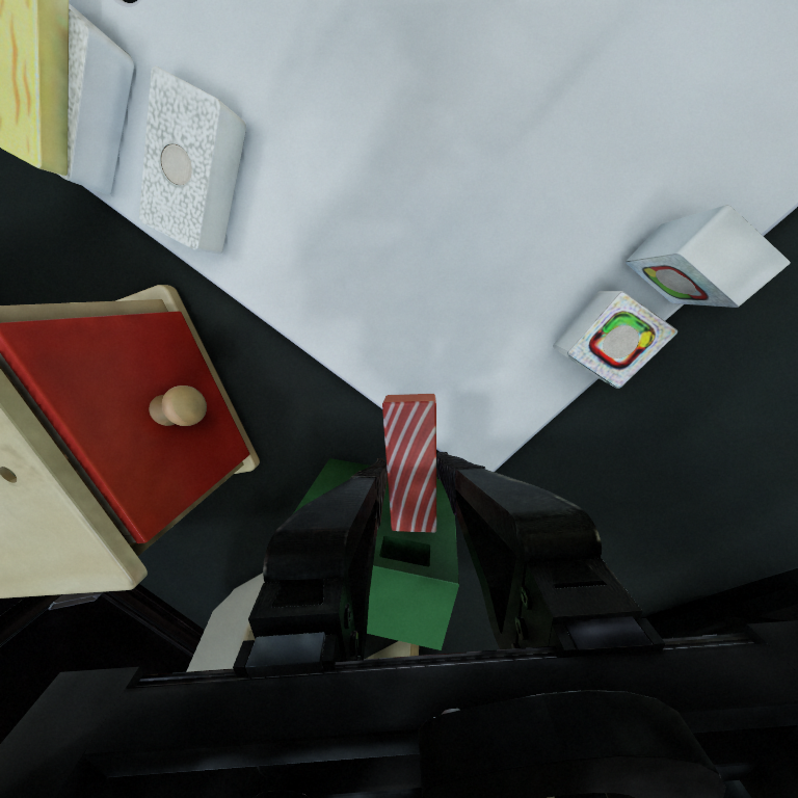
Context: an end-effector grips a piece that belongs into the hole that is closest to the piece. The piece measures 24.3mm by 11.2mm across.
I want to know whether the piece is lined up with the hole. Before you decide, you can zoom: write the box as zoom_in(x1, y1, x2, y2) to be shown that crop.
zoom_in(290, 360, 570, 640)
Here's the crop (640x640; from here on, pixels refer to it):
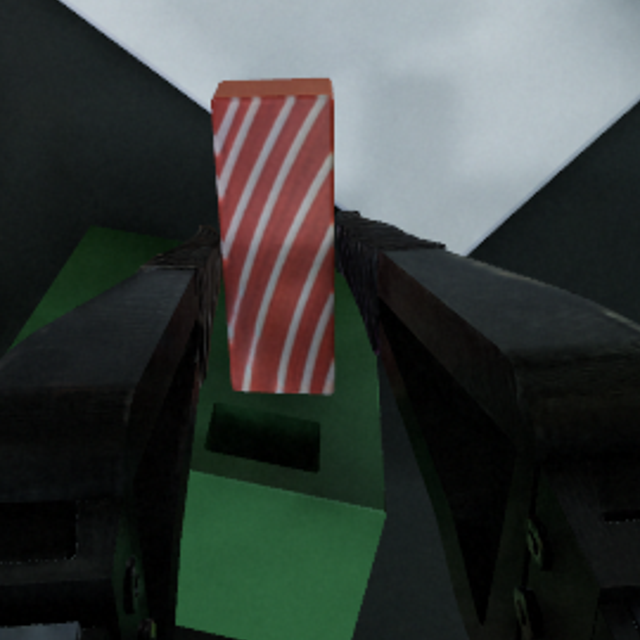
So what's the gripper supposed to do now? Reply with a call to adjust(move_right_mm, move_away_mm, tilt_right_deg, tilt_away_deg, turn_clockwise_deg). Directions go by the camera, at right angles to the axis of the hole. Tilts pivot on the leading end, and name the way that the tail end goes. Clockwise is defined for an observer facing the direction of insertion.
adjust(-2.3, -4.2, 10, 0, 2)
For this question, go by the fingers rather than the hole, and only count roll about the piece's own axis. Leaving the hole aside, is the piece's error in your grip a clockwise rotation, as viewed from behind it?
Yes
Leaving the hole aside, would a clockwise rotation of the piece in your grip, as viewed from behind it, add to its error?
Yes
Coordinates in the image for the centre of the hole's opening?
(264, 435)
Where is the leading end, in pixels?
(283, 377)
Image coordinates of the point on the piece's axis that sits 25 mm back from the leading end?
(280, 291)
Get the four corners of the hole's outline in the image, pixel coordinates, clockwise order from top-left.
(214, 401), (320, 422), (318, 473), (203, 449)
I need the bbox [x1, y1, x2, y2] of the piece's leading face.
[231, 358, 335, 396]
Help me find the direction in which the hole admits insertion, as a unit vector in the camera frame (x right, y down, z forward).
[-0.11, 0.92, 0.37]
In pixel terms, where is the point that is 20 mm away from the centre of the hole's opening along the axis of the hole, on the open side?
(274, 373)
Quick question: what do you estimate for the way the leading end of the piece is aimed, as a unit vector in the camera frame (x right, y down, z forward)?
[0.05, 0.94, 0.34]
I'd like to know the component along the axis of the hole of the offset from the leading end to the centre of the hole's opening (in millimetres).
15.5 mm
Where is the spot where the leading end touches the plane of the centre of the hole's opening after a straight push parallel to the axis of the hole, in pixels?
(275, 423)
